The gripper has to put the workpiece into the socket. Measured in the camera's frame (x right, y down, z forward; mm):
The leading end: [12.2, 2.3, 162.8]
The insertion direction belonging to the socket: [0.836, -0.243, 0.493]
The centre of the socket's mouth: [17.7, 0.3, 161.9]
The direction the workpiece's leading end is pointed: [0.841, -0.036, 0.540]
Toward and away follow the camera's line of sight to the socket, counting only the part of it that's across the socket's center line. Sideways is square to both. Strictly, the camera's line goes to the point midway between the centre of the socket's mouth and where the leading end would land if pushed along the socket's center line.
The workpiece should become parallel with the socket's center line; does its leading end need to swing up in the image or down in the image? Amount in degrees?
up, 11°
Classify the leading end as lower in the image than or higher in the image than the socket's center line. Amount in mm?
0 mm
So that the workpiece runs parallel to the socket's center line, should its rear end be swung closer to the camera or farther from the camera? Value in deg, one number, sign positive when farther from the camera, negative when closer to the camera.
4
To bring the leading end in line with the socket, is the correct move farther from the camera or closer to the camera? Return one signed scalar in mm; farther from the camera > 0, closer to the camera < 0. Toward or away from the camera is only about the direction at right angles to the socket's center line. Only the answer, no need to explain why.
-4
